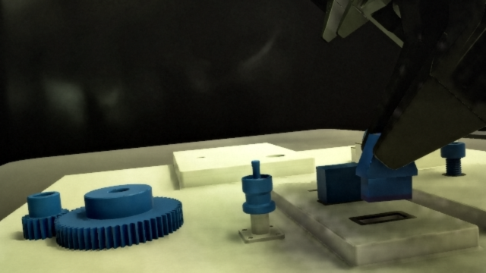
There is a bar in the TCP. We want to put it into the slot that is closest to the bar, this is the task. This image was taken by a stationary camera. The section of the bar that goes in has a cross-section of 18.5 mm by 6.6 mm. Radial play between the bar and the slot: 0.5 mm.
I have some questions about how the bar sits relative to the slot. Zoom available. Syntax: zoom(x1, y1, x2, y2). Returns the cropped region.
zoom(340, 150, 440, 250)
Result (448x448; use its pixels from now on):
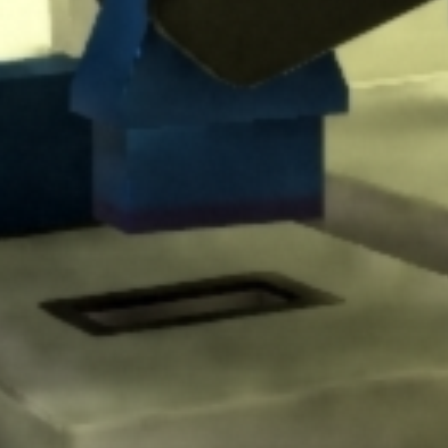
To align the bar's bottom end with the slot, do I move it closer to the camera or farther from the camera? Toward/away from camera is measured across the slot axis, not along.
Farther
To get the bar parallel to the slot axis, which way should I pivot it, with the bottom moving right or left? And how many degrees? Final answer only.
3 deg right
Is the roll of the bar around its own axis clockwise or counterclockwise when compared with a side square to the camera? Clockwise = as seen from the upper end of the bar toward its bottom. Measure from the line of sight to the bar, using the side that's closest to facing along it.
Counterclockwise
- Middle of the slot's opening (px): (186, 302)
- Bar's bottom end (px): (207, 218)
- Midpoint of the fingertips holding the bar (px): (172, 53)
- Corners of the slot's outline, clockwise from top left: (68, 305), (260, 279), (307, 298), (107, 327)
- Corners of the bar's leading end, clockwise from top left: (92, 217), (283, 201), (324, 218), (127, 235)
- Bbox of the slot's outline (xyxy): [68, 279, 307, 327]
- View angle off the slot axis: 74 deg
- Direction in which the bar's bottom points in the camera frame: [0.04, 0.99, 0.09]
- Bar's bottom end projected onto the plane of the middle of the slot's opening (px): (212, 311)
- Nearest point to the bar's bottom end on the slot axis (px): (181, 210)
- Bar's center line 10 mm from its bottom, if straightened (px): (201, 107)
